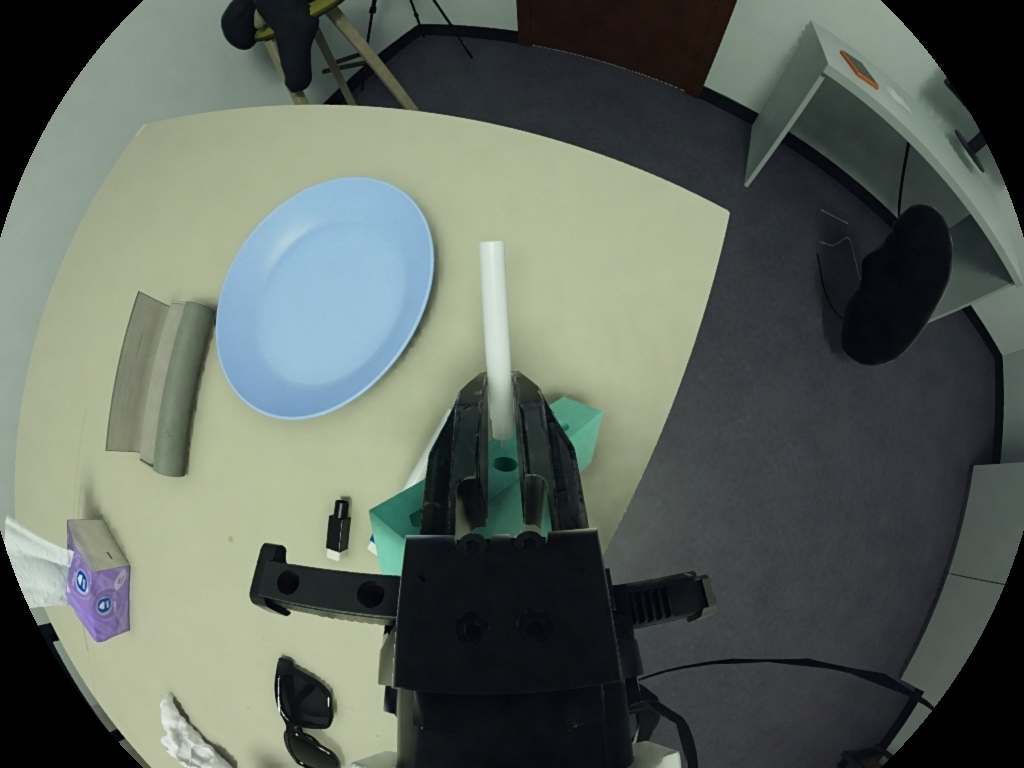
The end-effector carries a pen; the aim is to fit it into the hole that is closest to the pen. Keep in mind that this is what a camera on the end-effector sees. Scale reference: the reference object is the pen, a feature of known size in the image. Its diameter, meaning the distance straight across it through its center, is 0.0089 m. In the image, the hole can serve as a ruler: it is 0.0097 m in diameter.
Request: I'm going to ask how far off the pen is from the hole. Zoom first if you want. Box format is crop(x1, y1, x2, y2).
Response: crop(430, 390, 560, 520)
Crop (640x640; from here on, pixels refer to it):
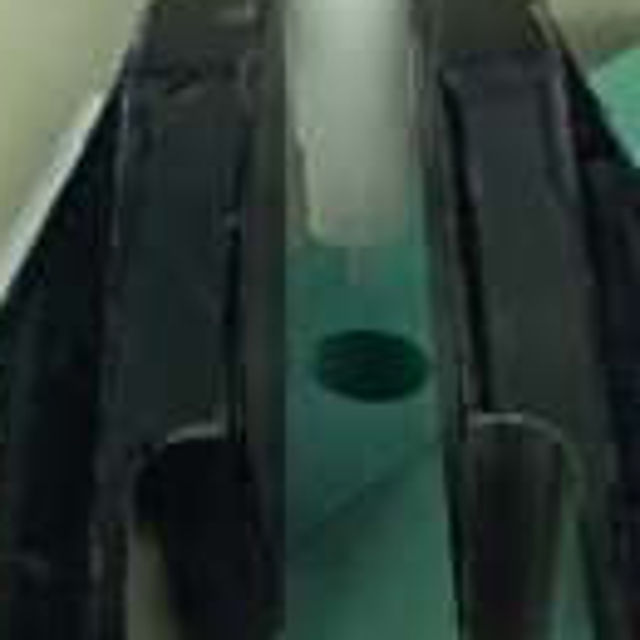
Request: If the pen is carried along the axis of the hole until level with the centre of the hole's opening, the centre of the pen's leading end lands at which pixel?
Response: (363, 299)
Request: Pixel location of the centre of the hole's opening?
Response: (369, 365)
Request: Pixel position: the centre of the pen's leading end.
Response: (365, 283)
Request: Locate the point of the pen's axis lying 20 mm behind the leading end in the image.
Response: (350, 59)
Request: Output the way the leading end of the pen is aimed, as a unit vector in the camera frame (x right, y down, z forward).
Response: [0.05, 0.93, 0.38]
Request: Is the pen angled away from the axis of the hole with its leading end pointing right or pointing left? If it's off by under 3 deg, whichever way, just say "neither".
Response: Right
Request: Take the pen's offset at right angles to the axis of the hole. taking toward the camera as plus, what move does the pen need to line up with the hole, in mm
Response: +9.2 mm
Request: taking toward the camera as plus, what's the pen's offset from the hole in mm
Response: -9.2 mm
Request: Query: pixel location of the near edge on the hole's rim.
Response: (366, 402)
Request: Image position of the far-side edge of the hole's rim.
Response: (373, 330)
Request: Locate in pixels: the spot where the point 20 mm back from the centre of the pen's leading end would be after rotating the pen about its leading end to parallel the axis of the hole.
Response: (387, 61)
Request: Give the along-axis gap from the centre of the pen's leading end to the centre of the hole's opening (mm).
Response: 1.6 mm
